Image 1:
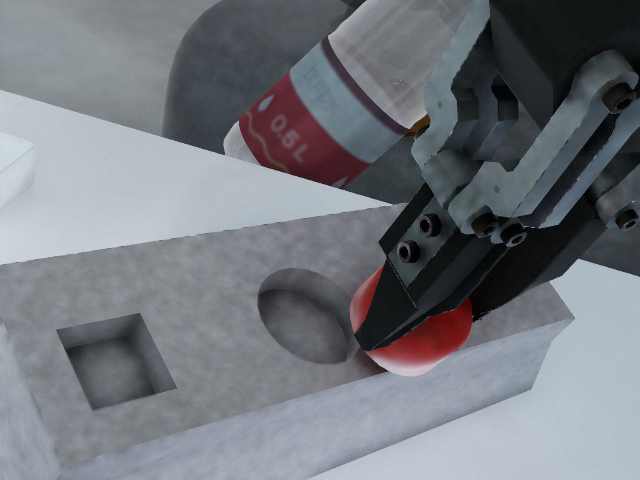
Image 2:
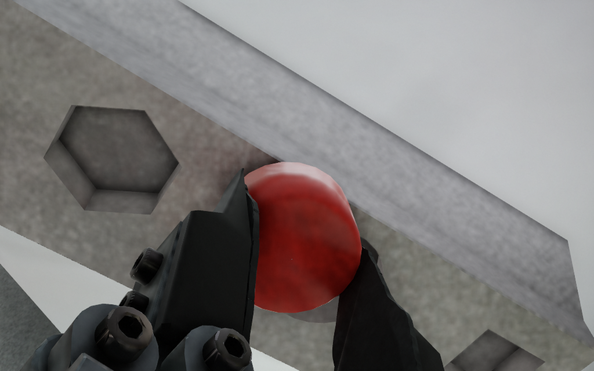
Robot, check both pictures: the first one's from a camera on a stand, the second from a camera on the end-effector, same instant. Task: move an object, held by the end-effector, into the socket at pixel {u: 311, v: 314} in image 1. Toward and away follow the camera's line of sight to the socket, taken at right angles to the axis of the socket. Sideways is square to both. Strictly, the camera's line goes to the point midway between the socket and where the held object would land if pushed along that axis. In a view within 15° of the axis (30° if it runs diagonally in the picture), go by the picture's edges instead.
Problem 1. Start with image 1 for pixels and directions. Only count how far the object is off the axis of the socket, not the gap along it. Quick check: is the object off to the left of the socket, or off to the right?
It's off to the right.
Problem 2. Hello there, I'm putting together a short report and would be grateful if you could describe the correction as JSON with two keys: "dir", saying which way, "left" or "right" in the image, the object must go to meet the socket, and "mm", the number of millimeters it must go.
{"dir": "left", "mm": 21.1}
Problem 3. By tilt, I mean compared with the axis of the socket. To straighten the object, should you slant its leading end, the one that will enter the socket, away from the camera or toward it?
toward
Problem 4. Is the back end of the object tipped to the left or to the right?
right
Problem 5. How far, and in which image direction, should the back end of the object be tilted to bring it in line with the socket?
6.5° to the left
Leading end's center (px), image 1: (396, 326)
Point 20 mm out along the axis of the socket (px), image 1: (342, 272)
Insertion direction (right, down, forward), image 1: [-0.43, 0.62, 0.66]
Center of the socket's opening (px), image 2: (322, 277)
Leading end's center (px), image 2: (286, 221)
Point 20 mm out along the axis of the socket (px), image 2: (324, 330)
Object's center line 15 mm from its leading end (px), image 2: (291, 253)
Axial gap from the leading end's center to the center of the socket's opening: 6.3 mm
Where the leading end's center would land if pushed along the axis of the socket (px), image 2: (287, 207)
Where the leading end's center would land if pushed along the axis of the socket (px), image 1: (386, 338)
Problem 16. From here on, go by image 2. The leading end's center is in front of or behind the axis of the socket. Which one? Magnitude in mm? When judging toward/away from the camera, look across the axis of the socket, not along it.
In front, 22.5 mm
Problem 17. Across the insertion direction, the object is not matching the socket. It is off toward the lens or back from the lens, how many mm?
Toward the lens, 22.5 mm.
